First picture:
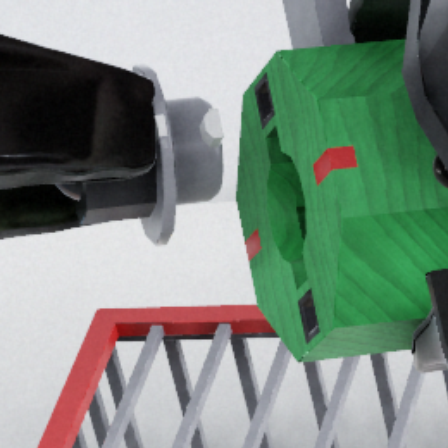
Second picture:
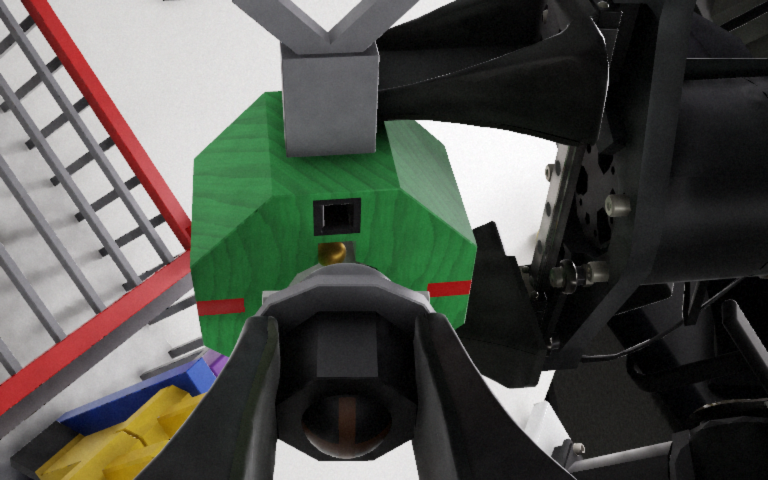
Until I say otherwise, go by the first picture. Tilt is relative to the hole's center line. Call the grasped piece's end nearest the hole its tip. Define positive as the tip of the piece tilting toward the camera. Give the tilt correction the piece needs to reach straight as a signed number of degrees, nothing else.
-6

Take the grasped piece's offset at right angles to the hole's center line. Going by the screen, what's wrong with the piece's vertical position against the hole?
It's high

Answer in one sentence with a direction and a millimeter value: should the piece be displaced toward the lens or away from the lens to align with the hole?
It should be displaced 4.4 mm toward the lens.
